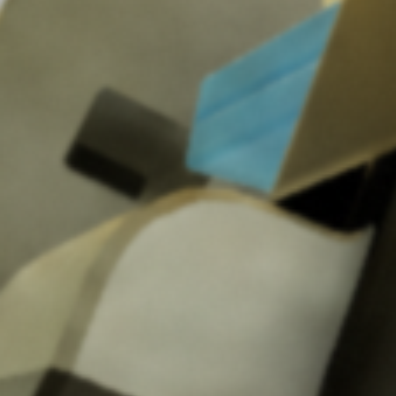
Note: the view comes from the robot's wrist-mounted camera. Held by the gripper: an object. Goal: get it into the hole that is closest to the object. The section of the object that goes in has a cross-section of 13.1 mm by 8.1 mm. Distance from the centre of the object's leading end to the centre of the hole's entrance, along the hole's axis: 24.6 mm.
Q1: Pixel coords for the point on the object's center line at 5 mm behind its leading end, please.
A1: (287, 131)
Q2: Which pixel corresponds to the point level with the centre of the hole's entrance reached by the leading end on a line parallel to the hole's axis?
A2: (189, 171)
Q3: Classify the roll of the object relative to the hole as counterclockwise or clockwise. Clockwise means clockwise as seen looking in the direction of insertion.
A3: counterclockwise
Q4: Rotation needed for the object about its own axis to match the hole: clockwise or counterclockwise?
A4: clockwise
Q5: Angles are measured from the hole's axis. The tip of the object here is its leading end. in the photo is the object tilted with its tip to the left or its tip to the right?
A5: left
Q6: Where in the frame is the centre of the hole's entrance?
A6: (145, 155)
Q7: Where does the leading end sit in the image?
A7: (261, 143)
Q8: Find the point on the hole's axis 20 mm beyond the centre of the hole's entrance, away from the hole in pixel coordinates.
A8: (196, 130)
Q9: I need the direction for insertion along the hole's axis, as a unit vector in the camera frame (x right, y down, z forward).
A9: [-0.39, 0.25, 0.89]
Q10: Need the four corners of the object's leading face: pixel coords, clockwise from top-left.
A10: (199, 76), (336, 118), (322, 209), (180, 170)
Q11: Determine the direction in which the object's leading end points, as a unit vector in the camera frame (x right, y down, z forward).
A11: [-0.52, 0.32, 0.79]
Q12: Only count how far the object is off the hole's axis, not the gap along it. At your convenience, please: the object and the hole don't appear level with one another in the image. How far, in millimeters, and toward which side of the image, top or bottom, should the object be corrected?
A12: Toward the top, 1.4 mm
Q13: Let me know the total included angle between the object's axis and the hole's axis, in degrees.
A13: 10 degrees
